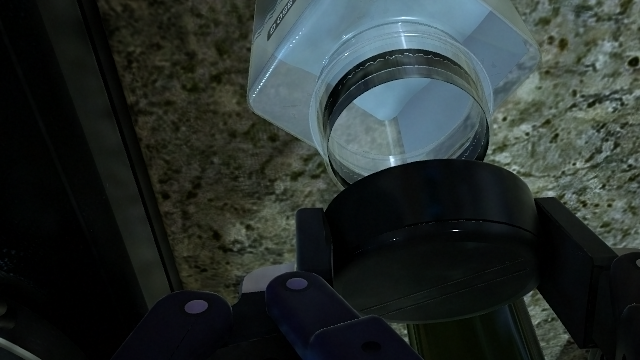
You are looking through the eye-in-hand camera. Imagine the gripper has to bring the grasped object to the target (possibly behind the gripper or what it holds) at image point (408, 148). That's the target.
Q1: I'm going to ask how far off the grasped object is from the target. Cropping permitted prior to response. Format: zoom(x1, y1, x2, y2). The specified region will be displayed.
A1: zoom(270, 10, 610, 350)
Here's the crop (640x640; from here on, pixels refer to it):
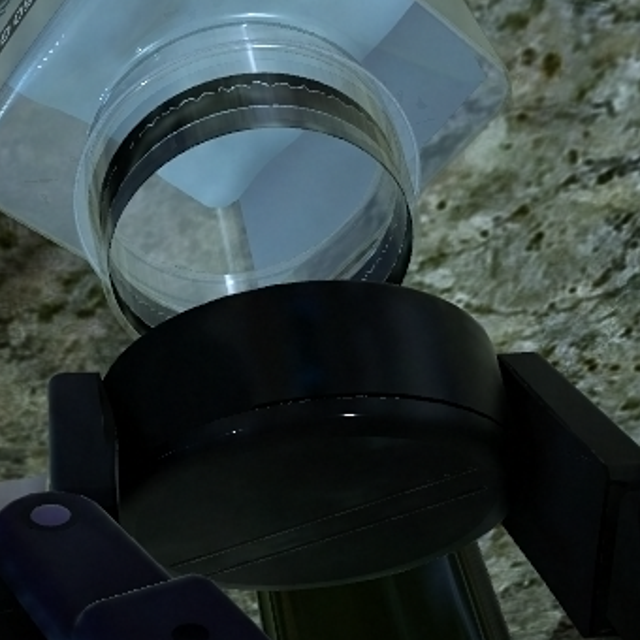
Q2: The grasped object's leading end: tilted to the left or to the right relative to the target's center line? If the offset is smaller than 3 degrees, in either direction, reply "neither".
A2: right
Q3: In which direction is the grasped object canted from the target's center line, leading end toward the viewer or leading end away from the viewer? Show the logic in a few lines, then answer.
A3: If it were straight, the grasped object would be seen about 44° from end-on
It's seen about 61° from end-on
Its rear end leans 61 - 44 = 17° away from the viewer, so its leading end points toward the viewer
Final answer: toward
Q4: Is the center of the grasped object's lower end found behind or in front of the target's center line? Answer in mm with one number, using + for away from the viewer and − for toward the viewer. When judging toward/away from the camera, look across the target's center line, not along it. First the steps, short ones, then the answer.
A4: Leading end at [292, 390], target at [260, 259]
Gap along the axis ≈ 22.7 mm
Pushed straight on, it lands at [268, 289]
Its miss has a component of 30.8 px away from the viewer
Scale that way ≈ 5.13 px/mm
Offset = 30.8 / 5.13 = 6.0 mm
Final answer: 6.0
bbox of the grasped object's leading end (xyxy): [97, 276, 493, 476]
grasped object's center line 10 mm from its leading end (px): [302, 454]
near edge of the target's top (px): [228, 123]
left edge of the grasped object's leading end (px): [102, 421]
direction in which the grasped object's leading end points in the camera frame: [-0.05, -0.84, 0.54]
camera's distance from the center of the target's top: 18.4 cm
